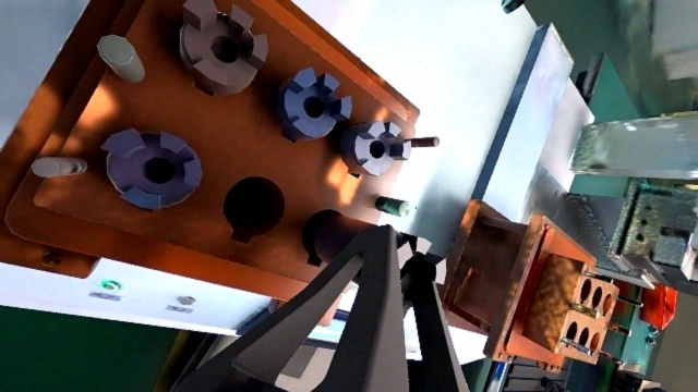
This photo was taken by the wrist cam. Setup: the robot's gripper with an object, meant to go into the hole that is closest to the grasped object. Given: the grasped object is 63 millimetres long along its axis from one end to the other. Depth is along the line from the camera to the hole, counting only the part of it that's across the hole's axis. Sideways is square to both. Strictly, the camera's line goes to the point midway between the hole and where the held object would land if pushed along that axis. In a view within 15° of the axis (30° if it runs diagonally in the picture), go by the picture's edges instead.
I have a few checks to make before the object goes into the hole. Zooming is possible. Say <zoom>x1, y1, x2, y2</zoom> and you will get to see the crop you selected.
<zoom>240, 150, 440, 350</zoom>
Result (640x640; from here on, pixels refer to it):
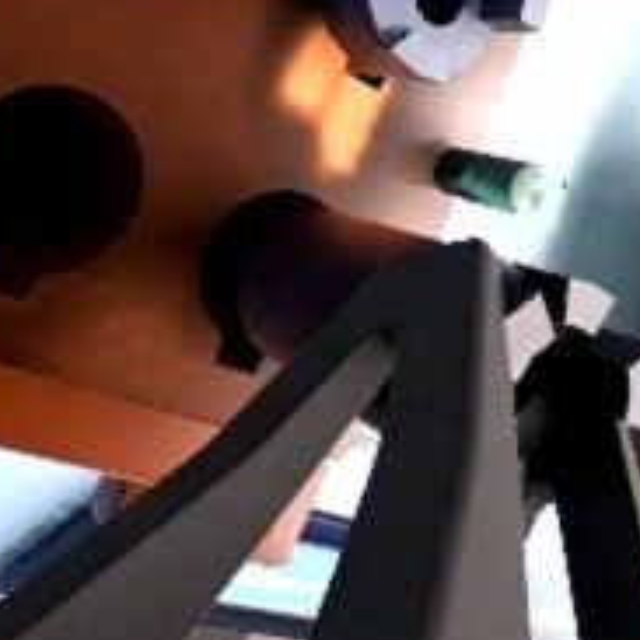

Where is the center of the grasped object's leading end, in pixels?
(312, 287)

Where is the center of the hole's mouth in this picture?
(274, 283)

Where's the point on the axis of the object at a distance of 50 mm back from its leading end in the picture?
(498, 373)

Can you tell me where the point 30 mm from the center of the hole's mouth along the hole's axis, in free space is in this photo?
(359, 334)

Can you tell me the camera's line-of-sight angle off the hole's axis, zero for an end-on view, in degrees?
29 degrees

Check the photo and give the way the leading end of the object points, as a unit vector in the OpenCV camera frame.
[-0.50, -0.08, 0.86]

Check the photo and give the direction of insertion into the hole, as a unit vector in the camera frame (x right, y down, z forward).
[-0.49, -0.12, 0.86]

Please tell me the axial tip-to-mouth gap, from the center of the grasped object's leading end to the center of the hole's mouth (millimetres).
7 mm

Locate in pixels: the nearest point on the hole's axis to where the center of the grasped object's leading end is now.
(290, 292)

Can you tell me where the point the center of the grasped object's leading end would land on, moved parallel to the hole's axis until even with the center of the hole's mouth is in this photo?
(295, 278)

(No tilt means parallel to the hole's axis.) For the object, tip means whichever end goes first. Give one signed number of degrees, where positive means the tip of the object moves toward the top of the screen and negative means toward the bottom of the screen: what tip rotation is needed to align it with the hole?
2

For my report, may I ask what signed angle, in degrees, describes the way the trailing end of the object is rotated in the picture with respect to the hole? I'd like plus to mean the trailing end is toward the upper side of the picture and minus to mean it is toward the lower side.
+2°

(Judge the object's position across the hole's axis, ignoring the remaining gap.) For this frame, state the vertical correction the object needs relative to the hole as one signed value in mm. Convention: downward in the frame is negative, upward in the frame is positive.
-3 mm

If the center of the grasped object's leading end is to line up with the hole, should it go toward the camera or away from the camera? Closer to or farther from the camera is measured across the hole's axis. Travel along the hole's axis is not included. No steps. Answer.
toward

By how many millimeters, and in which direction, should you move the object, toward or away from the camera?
3 mm toward the camera

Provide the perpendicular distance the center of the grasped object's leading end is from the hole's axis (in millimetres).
4 mm
